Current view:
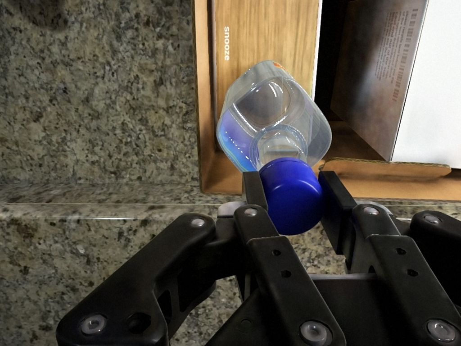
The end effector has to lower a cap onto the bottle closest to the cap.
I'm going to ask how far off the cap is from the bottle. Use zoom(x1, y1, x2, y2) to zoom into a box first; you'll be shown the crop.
zoom(220, 100, 360, 240)
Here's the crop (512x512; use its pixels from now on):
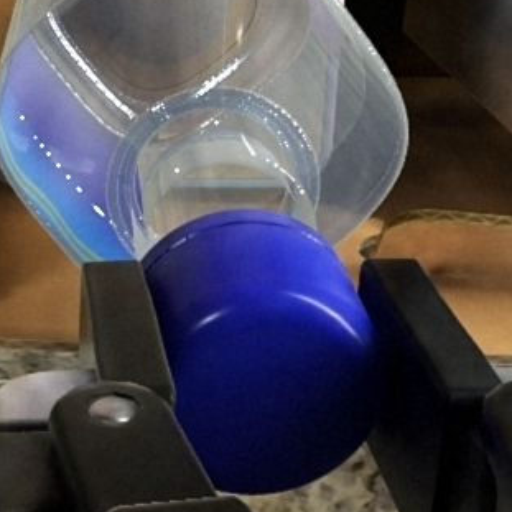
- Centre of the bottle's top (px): (225, 239)
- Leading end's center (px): (235, 312)
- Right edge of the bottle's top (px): (316, 215)
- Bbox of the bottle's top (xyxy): [134, 152, 318, 322]
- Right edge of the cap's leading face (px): (348, 281)
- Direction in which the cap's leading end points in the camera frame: [-0.03, -0.46, 0.89]
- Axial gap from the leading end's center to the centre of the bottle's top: 1.12 cm
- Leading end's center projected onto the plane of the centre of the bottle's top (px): (227, 279)
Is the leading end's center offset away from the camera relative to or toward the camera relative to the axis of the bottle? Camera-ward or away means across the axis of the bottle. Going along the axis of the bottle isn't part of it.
Away
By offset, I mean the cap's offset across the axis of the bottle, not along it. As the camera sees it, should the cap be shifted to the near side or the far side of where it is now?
the near side
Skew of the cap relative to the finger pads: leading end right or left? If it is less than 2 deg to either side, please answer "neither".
neither
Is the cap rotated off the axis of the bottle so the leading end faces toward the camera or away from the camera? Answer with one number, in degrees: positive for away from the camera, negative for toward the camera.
-6.2
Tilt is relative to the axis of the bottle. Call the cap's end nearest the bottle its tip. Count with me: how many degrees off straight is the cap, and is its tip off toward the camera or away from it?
6.2 degrees, toward the camera.
